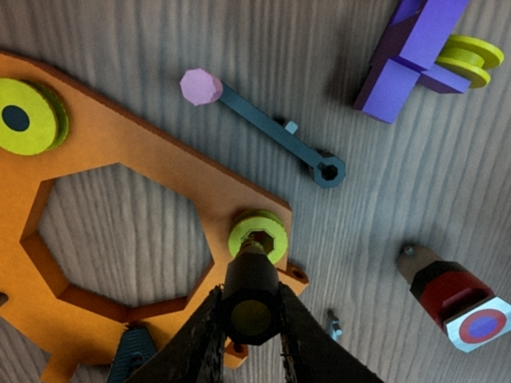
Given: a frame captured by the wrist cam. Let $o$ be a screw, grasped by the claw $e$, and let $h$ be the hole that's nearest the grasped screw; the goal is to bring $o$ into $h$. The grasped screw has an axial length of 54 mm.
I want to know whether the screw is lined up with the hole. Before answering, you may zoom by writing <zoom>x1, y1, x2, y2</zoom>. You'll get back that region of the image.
<zoom>170, 170, 340, 340</zoom>
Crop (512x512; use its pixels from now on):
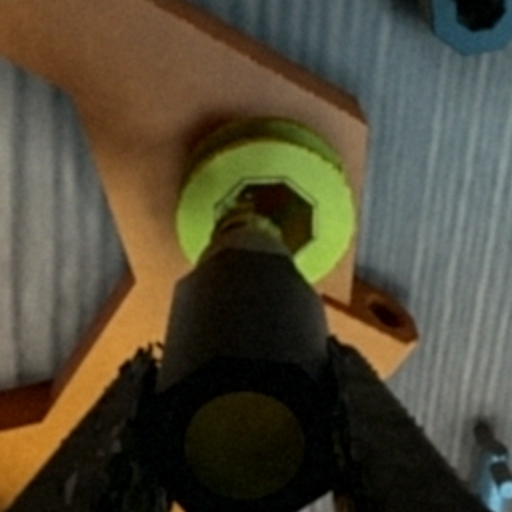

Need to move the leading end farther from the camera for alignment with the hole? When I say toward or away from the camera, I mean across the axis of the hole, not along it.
yes

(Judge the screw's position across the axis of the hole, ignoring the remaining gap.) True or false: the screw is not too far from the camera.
True

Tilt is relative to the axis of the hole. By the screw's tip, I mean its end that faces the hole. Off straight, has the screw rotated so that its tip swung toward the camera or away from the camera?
Away from the camera

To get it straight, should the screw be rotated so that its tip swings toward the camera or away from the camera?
Toward the camera

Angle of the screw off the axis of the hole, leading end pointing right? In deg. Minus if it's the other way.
1

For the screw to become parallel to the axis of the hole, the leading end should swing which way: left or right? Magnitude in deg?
left, 1 deg
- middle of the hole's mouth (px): [265, 223]
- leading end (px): [246, 234]
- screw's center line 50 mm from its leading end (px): [244, 424]
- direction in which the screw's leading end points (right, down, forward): [-0.01, -0.21, 0.98]
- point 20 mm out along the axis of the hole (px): [272, 290]
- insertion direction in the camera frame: [-0.05, -0.36, 0.93]
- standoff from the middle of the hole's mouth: 12.0 mm
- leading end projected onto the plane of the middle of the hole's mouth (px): [244, 198]
